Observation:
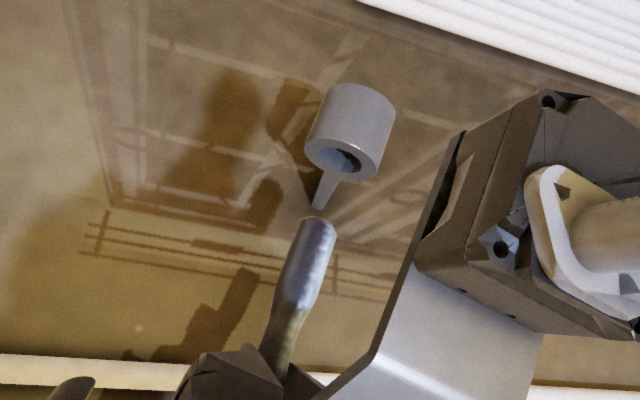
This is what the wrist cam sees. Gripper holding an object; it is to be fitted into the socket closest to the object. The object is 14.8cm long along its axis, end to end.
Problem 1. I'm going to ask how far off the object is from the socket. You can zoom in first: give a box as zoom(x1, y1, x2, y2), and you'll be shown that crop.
zoom(200, 80, 480, 360)
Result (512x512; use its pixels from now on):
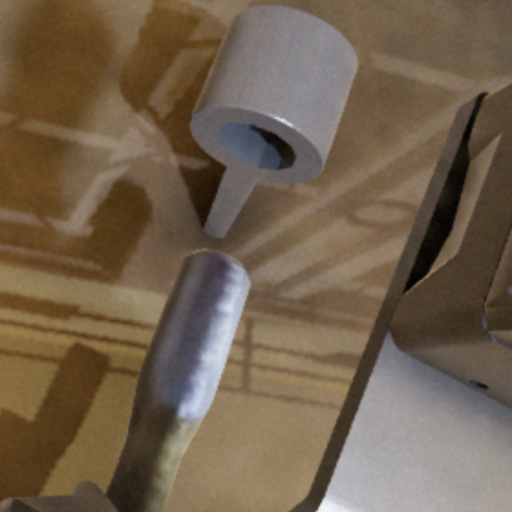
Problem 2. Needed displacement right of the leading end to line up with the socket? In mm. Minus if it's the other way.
-1.5
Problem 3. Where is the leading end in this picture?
(217, 265)
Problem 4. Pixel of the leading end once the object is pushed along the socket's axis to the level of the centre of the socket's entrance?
(263, 144)
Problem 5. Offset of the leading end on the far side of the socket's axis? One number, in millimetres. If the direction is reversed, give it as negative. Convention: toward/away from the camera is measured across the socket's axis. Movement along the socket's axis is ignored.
-3.1
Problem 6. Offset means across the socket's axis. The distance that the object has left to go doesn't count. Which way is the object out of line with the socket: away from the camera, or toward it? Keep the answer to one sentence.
It is out of line toward the camera.
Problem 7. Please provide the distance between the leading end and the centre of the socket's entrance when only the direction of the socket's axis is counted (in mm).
33.4 mm
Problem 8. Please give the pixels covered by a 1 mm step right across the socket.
4.1
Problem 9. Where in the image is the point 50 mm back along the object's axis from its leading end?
(147, 470)
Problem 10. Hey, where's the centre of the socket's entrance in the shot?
(255, 147)
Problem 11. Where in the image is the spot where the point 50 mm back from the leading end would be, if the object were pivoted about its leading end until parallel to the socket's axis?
(138, 478)
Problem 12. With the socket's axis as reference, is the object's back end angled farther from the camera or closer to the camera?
Closer
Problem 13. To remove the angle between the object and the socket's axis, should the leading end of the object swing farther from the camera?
No
